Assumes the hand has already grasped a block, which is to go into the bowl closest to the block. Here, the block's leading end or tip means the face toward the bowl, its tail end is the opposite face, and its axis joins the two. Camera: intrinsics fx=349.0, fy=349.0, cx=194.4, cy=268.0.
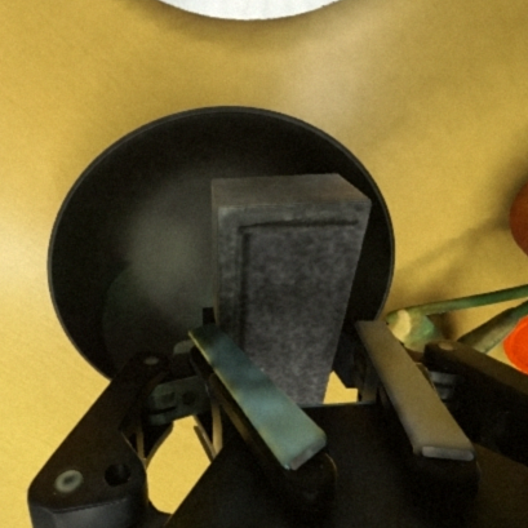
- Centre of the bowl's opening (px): (220, 293)
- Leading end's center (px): (263, 303)
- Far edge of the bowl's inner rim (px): (250, 405)
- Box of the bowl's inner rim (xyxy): [52, 113, 389, 407]
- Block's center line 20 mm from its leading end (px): (272, 331)
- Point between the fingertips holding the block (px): (264, 322)
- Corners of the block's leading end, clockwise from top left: (211, 178), (338, 172), (299, 387), (213, 391)
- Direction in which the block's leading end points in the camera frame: [-0.03, -0.52, 0.85]
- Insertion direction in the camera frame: [-0.01, -0.47, 0.88]
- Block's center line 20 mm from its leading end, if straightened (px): (272, 329)
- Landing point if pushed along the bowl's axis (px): (261, 295)
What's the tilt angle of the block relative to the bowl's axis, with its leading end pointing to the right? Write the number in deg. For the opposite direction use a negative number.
0
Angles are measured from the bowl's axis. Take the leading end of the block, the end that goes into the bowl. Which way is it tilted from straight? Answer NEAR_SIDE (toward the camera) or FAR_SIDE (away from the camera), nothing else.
NEAR_SIDE
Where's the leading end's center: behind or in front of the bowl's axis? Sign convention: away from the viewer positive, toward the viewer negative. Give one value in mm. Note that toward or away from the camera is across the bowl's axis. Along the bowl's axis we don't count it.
+6.5
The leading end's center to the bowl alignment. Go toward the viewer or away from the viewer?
Toward
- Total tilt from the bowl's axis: 4 degrees
